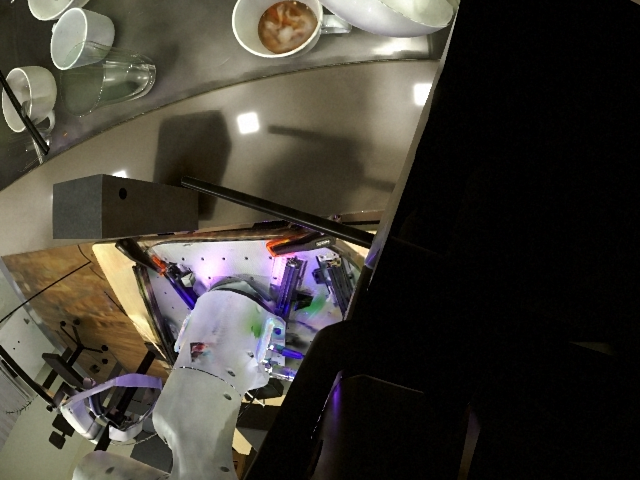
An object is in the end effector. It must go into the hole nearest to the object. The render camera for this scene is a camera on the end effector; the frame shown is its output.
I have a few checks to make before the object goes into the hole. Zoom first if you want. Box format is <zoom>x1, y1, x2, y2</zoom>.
<zoom>90, 120, 240, 270</zoom>
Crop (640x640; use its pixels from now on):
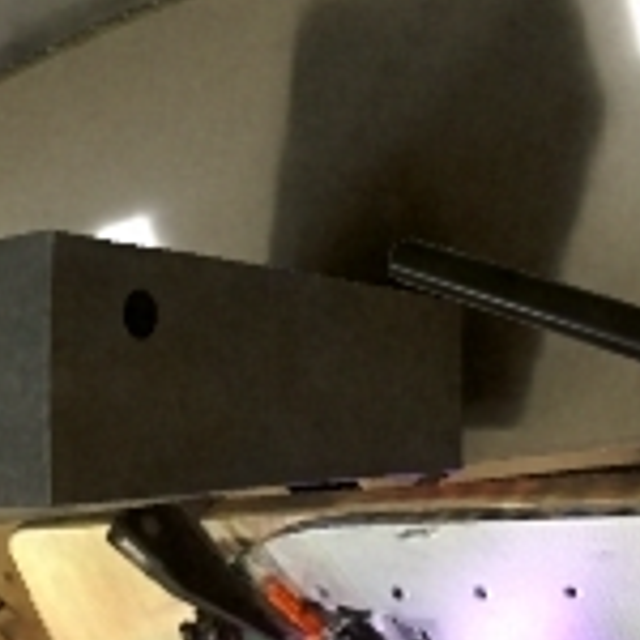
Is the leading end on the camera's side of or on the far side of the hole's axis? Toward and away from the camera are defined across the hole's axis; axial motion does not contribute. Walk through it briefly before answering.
Leading end at (398, 257), hole at (140, 314)
Gap along the axis ≈ 31.6 mm
Pushed straight in, it lands at (177, 282)
Its miss has a component of 39.4 px away from the camera
Scale that way ≈ 5.77 px/mm
Offset = 39.4 / 5.77 = 6.8 mm
Answer: Far side
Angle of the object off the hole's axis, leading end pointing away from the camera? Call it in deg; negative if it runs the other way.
7
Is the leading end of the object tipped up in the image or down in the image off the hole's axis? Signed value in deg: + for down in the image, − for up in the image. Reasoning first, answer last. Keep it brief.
Leading end at (398, 257)
20 mm back along its center line: (554, 306)
If it were straight, that would be at (570, 243)
The difference has a component of 62.1 px down in the image
At about 10.36 px/mm, that's 62.1 / 10.36 = 6.0 mm
Its back end leans asin(6.0 / 20) = 17° that way, so its leading end points up in the image
Answer: -17
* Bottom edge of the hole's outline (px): (142, 340)
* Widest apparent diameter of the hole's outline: 52 px
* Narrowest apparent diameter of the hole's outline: 34 px
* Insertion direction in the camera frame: [-1.00, 0.00, 0.10]
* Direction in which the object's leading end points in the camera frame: [-0.94, -0.32, 0.13]
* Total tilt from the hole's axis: 19 deg
